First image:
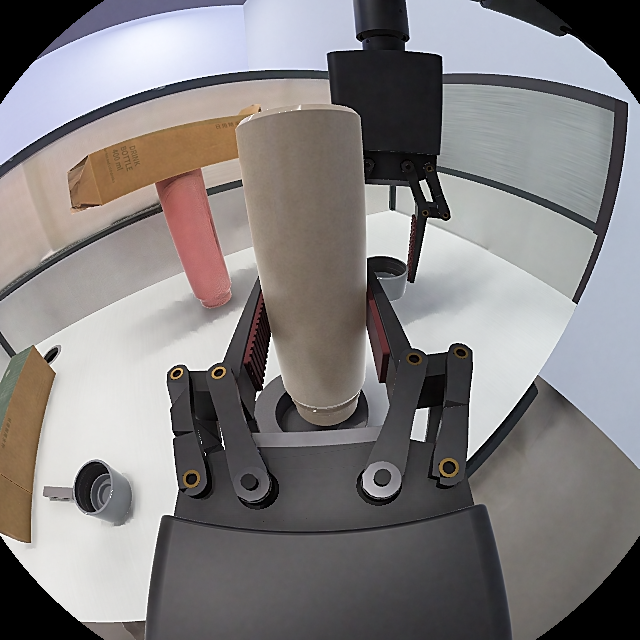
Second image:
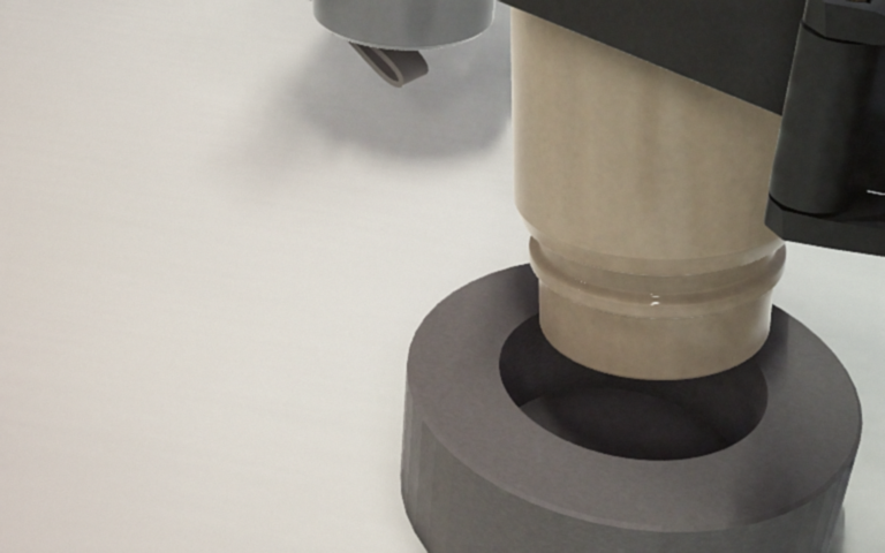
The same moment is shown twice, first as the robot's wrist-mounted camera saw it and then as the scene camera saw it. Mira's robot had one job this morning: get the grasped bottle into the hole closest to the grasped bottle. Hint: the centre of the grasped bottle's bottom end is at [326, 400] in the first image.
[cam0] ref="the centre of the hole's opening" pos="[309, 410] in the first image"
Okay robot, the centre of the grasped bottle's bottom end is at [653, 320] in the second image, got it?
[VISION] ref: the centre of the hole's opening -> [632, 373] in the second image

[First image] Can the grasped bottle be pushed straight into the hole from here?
Not yet. Swing the grasped bottle's rear end 7 degrees towards the camera, pivoting on its leading end. Move the grasped bottle 0.0140 m left and 0.0034 m towards the camera. Then push it straight in.
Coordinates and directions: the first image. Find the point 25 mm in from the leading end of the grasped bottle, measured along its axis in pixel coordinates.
[324, 378]
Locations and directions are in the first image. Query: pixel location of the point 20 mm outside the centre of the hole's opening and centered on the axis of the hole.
[306, 395]
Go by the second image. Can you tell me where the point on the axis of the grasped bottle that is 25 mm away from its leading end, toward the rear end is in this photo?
[657, 211]
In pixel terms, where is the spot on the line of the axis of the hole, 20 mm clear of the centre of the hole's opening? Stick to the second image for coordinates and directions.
[646, 289]
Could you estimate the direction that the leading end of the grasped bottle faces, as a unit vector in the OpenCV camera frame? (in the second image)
[0.04, 0.88, 0.47]
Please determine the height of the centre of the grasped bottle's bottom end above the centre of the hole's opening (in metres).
0.0041
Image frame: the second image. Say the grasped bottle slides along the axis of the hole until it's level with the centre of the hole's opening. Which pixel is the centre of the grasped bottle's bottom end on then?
[650, 336]
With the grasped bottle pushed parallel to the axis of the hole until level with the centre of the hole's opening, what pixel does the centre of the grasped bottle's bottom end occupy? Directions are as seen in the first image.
[326, 403]
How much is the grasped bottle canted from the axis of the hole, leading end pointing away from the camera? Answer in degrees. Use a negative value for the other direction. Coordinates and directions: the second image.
-3
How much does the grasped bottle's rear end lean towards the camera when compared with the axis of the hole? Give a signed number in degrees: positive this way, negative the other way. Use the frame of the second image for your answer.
-3
